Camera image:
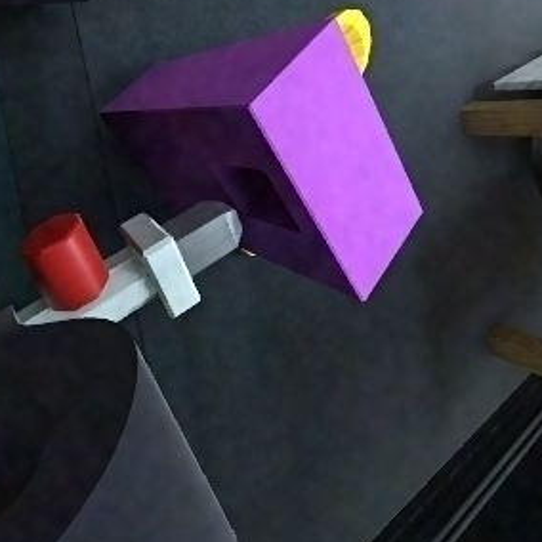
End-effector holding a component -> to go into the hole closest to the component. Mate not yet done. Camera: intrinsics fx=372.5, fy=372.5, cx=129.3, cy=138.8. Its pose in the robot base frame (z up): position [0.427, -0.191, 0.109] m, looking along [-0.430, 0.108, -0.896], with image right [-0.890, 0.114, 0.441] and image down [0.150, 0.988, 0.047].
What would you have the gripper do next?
Swing the component's rear end 15° to the right, pivoting on its leading end. Move the component 2.7 mm nearer to the camera. Then guide it straight in.

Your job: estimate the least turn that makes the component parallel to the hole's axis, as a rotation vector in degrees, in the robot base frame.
[5, -8, 12]

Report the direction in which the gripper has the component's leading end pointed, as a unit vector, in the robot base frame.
[-0.93, -0.33, 0.16]
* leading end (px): (232, 214)
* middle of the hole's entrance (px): (251, 195)
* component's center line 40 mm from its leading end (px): (89, 304)
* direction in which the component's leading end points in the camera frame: [0.86, -0.45, 0.22]
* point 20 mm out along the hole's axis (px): (199, 255)
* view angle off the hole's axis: 65°
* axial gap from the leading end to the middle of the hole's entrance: 6.2 mm
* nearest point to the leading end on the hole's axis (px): (236, 213)
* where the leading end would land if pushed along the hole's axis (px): (247, 197)
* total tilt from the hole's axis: 15°
